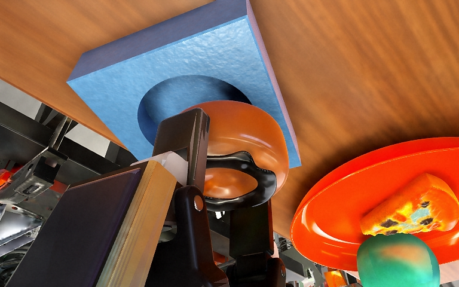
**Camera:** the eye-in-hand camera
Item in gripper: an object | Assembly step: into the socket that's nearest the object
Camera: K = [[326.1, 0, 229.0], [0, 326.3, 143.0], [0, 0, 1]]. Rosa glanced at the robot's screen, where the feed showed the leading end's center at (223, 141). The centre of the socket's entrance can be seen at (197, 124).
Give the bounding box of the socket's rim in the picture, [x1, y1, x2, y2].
[137, 75, 256, 162]
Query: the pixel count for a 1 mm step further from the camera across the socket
1.4
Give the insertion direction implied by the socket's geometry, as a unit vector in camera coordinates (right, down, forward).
[0.00, -0.73, 0.68]
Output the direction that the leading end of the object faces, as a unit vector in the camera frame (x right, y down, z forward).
[-0.02, -0.77, 0.64]
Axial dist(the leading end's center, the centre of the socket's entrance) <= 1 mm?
No
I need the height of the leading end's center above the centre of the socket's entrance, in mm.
11.0
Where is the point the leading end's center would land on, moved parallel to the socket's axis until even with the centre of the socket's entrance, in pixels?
(223, 126)
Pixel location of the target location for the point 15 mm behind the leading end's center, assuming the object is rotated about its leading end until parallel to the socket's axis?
(222, 165)
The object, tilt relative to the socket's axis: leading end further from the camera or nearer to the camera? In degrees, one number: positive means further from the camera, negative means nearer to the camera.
-3
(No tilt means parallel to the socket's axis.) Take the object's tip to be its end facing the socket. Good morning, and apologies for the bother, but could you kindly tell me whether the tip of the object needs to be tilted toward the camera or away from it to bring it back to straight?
Away
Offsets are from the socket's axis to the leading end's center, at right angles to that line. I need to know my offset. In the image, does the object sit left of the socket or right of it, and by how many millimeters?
Right of it, 13.5 mm
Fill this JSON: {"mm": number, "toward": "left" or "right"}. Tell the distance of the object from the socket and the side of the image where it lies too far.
{"mm": 13.5, "toward": "right"}
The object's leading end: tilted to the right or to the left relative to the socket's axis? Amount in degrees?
2° left
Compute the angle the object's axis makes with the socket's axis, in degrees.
3
